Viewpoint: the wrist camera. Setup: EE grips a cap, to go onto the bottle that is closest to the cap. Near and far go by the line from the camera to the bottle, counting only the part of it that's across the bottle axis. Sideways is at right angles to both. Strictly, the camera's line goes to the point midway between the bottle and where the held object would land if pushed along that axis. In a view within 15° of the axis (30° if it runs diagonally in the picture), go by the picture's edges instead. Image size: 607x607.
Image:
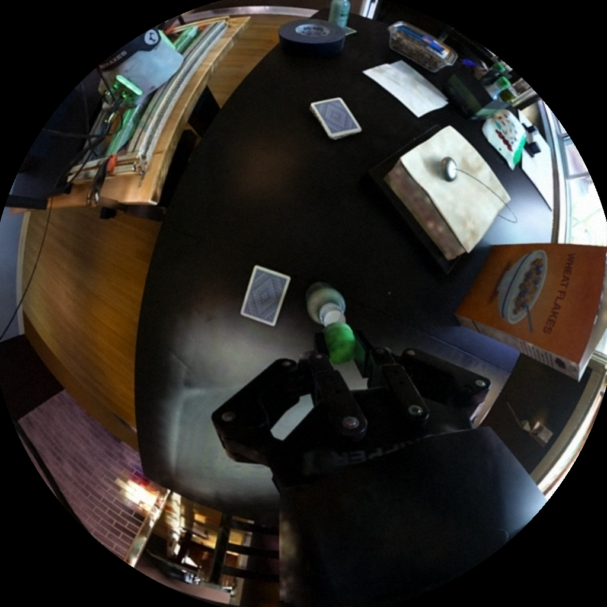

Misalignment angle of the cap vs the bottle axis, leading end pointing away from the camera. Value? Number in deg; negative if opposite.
-16.2

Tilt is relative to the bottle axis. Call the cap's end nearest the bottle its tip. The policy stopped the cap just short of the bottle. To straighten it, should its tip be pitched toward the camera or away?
Its tip should be pitched away from the camera.

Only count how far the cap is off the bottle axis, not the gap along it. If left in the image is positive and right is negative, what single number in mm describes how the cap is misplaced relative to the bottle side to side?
+4.2 mm

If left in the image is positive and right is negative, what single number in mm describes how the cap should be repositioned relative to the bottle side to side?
-4.2 mm

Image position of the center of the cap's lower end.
[336, 334]

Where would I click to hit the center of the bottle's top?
[334, 321]

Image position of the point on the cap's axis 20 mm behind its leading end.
[340, 350]

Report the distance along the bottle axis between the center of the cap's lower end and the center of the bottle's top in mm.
Hard to tell at this size: probably 27 to 49 mm. A closer look would settle it.

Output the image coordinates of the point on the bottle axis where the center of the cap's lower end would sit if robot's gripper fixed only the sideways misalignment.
[340, 331]

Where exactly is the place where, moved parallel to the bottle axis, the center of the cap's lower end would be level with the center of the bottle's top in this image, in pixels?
[331, 324]

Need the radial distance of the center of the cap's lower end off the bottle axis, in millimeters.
4.3 mm
